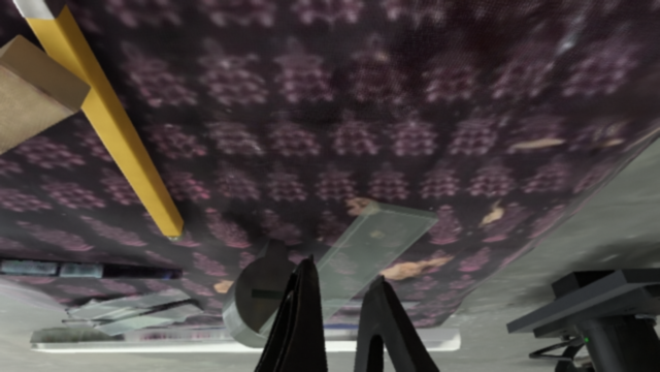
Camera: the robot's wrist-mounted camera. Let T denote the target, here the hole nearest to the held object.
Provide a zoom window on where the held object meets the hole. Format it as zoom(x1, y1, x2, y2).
zoom(200, 152, 420, 372)
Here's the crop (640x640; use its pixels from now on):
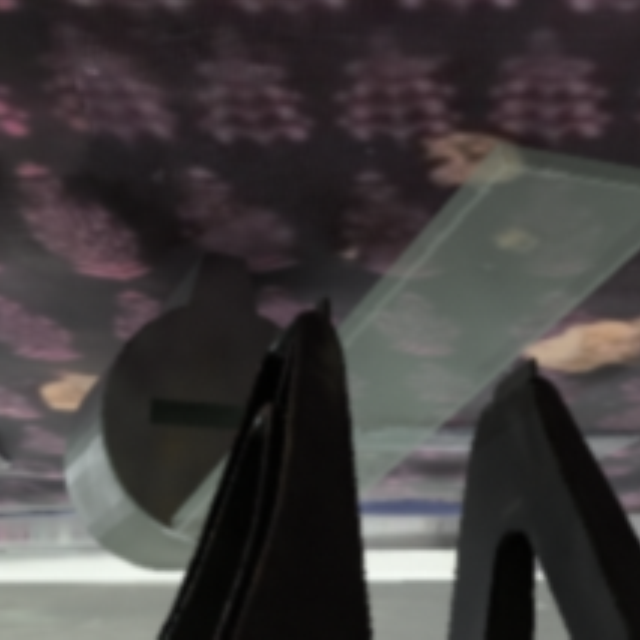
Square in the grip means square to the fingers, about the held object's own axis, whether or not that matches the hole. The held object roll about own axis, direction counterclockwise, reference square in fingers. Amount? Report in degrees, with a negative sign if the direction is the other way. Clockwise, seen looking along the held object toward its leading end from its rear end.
+11
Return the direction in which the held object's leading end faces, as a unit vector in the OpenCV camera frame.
[-0.45, 0.63, 0.63]
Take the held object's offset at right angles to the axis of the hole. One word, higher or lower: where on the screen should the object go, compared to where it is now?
higher
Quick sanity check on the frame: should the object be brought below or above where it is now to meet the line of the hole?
Above
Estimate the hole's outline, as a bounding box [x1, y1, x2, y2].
[149, 398, 289, 433]
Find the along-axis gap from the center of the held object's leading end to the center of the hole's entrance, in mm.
18 mm
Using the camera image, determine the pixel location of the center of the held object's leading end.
(246, 527)
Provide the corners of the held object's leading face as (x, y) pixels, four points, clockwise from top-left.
(171, 519), (315, 517), (318, 534), (172, 537)
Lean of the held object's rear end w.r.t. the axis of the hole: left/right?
right
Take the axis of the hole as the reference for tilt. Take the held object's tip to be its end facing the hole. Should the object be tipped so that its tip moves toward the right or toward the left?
Its tip should move toward the right.
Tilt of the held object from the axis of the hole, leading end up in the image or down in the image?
down
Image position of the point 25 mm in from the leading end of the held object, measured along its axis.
(306, 467)
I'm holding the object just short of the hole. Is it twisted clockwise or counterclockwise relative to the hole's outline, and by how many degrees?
Counterclockwise, 3 degrees.
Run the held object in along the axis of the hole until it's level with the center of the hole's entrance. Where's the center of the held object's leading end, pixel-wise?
(213, 545)
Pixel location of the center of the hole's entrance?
(221, 416)
